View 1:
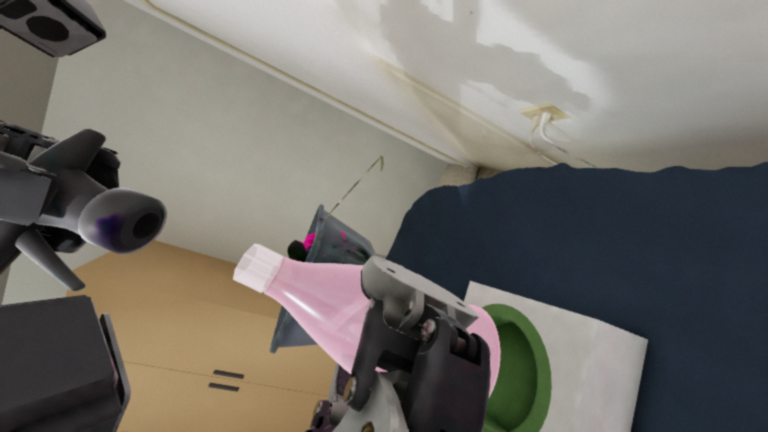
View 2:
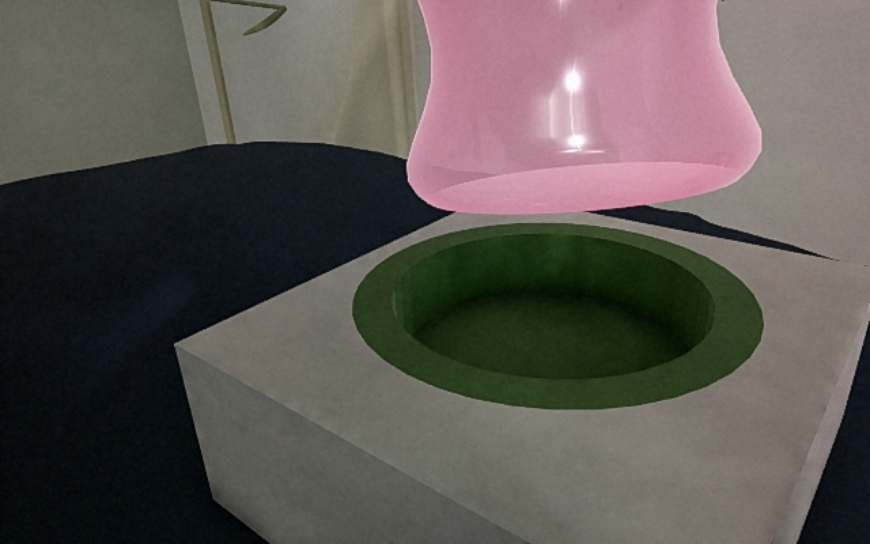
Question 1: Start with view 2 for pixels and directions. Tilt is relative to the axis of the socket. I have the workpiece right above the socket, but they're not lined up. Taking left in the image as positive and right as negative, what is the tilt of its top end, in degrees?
6°
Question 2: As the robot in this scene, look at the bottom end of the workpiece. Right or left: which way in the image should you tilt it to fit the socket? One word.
left
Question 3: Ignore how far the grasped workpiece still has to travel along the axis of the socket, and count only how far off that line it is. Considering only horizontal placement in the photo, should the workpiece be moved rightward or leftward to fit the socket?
It should be moved leftward.
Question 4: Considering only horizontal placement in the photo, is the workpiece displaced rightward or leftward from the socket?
It's displaced rightward.
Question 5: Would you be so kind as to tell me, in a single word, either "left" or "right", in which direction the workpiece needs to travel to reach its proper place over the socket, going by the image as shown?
left
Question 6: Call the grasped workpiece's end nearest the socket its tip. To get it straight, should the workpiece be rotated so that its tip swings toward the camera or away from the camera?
Away from the camera
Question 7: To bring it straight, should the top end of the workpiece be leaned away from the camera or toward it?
Lean it 9 degrees toward the camera.
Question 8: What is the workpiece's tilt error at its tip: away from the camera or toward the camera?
The tip is off by 9° toward the camera.
